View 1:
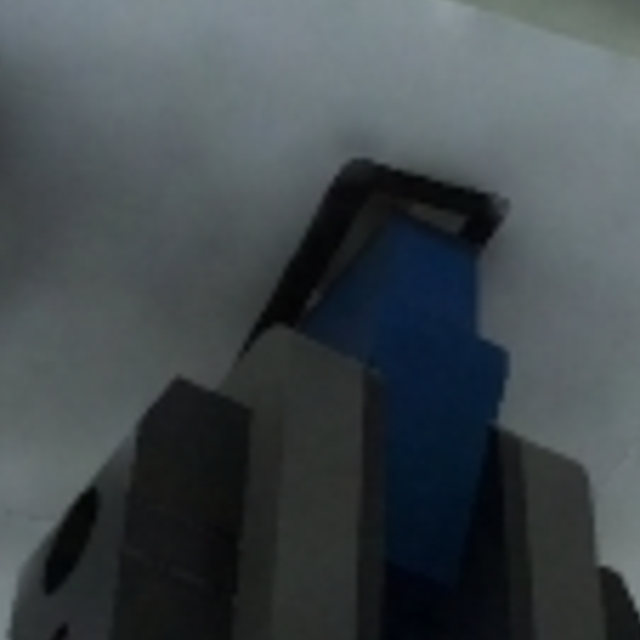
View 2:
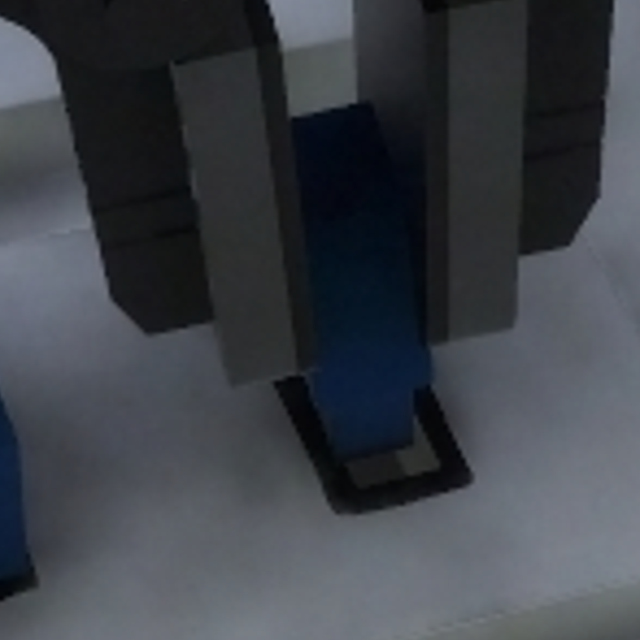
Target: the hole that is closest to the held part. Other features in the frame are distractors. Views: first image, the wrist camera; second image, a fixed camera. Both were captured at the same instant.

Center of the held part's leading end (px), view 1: [364, 313]
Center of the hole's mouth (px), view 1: [360, 311]
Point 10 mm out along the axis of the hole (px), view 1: [381, 411]
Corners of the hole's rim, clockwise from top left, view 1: [371, 188], [473, 218], [349, 425], [249, 401]
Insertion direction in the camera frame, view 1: [-0.19, -0.59, 0.78]
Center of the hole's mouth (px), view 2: [358, 391]
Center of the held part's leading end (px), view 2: [346, 364]
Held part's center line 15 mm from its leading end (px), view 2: [338, 252]
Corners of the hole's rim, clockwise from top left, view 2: [275, 318], [361, 298], [446, 467], [356, 489]
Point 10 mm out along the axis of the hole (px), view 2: [366, 304]
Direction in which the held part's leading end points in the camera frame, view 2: [0.07, 0.47, 0.88]
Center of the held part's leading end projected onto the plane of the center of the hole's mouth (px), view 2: [345, 380]
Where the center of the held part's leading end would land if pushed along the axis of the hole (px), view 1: [360, 294]

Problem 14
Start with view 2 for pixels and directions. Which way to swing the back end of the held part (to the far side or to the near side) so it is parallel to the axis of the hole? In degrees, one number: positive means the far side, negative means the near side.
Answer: 9

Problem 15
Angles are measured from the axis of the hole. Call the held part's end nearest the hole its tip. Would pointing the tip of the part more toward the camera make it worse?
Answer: No

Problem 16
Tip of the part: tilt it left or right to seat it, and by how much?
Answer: Left by 5°

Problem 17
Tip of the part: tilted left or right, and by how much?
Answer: Right by 5°

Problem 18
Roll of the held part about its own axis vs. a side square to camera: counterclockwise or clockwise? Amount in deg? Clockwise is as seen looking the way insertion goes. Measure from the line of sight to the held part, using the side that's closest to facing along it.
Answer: 11 degrees counterclockwise

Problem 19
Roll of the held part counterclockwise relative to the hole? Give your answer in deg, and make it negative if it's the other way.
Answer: -6

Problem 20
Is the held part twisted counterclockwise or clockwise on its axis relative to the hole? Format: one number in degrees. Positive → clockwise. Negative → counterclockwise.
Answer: 6

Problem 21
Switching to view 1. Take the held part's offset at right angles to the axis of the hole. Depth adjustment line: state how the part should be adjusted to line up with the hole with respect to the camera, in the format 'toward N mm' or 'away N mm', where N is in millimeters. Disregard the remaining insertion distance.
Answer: away 1.5 mm
